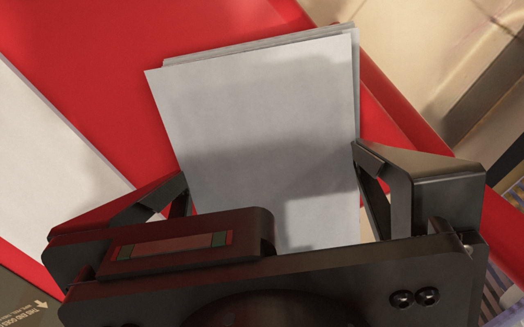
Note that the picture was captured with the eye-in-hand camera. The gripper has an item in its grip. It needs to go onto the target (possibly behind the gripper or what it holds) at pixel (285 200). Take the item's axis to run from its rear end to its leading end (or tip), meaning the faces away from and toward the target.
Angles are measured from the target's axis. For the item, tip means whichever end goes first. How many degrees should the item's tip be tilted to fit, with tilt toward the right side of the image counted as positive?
-6°
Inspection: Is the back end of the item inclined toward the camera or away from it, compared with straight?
The back end is inclined 3° toward the camera.
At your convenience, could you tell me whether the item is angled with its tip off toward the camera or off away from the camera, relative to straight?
Away
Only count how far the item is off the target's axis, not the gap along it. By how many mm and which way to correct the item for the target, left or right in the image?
6 mm right
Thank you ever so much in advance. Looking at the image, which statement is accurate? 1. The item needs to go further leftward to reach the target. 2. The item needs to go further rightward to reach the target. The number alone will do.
2
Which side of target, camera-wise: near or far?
Far.
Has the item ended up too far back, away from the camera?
Yes
